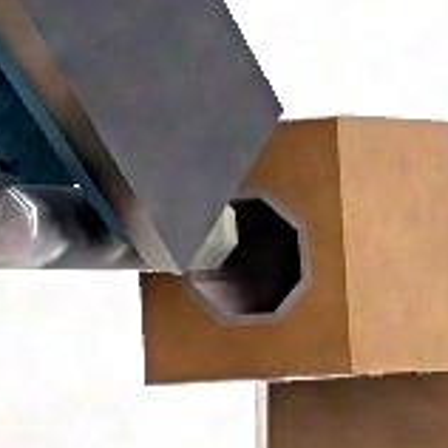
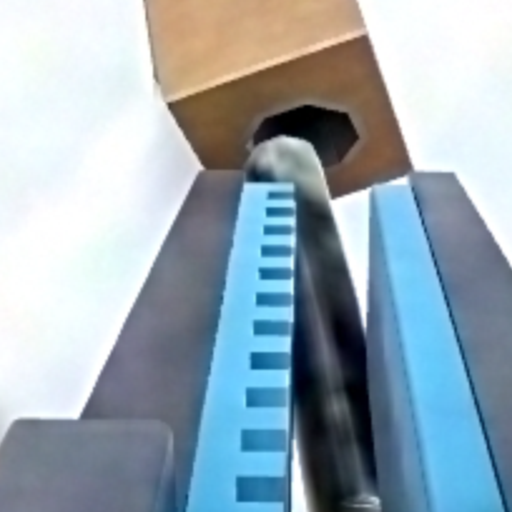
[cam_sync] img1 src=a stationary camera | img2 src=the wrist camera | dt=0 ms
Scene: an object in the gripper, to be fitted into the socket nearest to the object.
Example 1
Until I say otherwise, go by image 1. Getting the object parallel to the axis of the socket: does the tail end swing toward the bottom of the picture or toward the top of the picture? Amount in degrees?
0 degrees
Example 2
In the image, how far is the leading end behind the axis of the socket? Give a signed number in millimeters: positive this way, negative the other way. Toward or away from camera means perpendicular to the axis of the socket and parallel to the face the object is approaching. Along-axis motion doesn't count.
2
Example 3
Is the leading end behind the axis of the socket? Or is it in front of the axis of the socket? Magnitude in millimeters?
behind, 2 mm
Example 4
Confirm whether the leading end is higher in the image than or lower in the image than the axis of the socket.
higher
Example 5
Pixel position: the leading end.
(205, 230)
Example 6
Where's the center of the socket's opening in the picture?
(244, 256)
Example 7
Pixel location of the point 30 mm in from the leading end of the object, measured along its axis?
(41, 227)
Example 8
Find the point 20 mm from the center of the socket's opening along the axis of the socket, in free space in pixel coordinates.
(143, 256)
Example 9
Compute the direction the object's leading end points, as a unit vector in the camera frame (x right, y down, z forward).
[0.40, -0.01, 0.91]
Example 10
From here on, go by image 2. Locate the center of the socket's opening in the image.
(303, 141)
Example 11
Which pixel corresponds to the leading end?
(279, 155)
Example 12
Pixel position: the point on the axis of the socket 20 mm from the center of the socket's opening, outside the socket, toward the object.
(348, 312)
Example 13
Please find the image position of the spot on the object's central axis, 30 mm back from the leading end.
(341, 441)
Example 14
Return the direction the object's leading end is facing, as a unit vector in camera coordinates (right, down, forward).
[-0.15, -0.87, 0.48]
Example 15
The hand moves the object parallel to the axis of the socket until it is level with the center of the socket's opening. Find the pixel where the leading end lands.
(274, 134)
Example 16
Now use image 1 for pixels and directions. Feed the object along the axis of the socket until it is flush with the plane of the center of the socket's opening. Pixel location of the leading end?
(218, 230)
